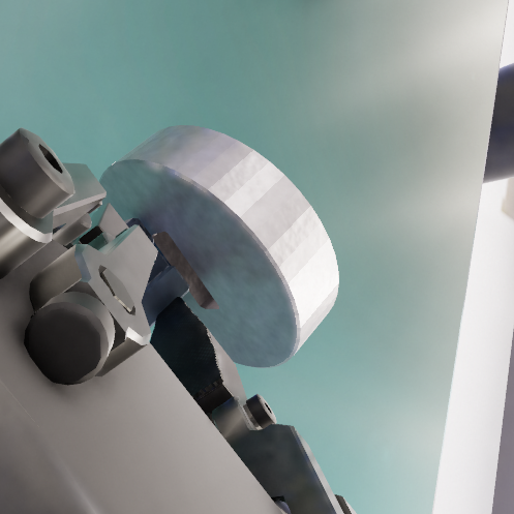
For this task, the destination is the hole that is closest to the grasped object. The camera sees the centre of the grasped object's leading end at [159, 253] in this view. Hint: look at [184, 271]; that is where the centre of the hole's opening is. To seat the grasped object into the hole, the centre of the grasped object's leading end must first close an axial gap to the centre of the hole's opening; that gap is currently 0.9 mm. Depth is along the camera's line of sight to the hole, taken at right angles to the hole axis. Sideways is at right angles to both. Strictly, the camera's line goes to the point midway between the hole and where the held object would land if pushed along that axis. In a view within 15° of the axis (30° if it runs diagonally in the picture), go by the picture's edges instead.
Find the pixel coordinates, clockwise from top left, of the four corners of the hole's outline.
[149, 235], [166, 230], [220, 308], [201, 308]
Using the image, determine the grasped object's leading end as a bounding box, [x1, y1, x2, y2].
[126, 215, 193, 288]
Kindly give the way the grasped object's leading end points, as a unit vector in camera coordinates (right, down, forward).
[0.72, -0.62, 0.31]
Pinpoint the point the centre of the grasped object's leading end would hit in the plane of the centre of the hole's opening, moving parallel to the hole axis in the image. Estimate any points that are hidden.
[161, 251]
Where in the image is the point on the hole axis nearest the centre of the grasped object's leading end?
[183, 273]
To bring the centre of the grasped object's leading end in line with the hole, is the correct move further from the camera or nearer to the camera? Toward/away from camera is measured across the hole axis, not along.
nearer
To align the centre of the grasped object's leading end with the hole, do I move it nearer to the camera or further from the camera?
nearer
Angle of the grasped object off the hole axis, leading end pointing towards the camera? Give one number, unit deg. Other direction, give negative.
7
